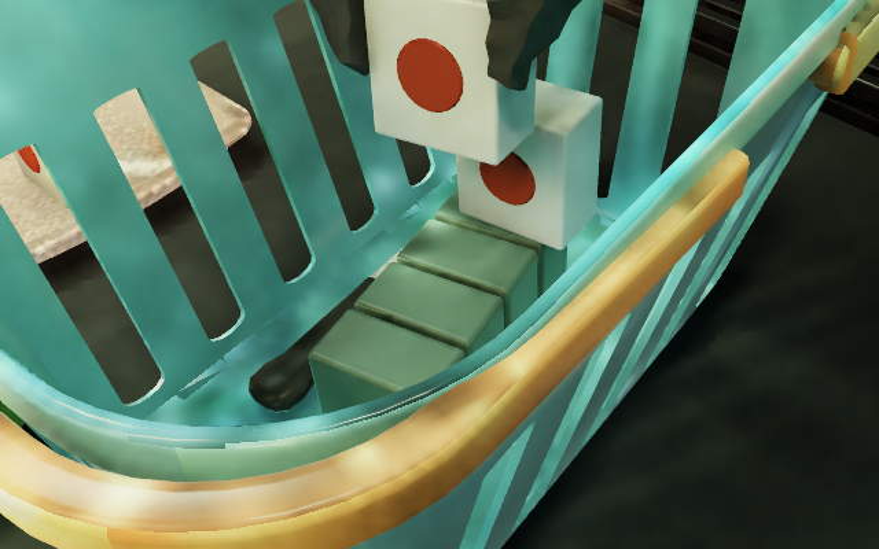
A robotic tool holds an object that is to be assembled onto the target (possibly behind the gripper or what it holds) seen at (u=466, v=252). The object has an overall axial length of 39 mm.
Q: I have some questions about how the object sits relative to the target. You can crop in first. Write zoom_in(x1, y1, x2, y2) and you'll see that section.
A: zoom_in(220, 0, 730, 510)
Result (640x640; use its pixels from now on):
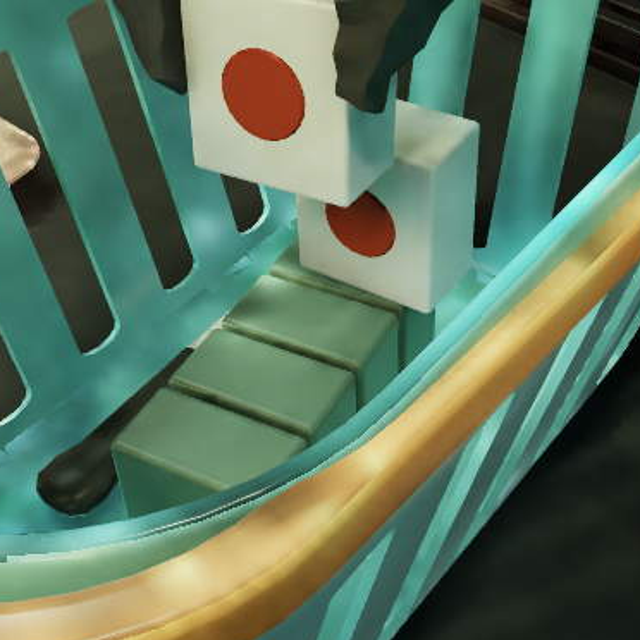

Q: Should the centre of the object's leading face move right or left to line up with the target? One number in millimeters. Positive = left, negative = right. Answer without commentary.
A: -1.2

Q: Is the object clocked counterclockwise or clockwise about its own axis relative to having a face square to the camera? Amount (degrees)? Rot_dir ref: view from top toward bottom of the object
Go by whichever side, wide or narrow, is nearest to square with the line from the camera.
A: 31° clockwise

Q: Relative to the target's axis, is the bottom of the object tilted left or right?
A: left

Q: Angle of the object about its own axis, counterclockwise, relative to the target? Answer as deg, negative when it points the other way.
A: -1

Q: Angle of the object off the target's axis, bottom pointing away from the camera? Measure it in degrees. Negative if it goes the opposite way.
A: -4

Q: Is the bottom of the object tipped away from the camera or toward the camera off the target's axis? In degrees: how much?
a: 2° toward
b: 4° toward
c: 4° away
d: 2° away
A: b
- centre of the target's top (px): (309, 316)
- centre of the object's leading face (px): (293, 166)
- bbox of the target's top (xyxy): [218, 270, 400, 367]
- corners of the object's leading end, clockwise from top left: (192, 168), (247, 126), (396, 164), (347, 210)
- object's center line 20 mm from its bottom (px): (291, 72)
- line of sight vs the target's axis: 50°
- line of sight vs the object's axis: 61°
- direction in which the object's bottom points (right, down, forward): [0.03, 0.79, 0.61]

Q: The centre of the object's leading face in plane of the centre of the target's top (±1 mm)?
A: no
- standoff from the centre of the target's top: 40.8 mm
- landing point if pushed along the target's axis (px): (304, 321)
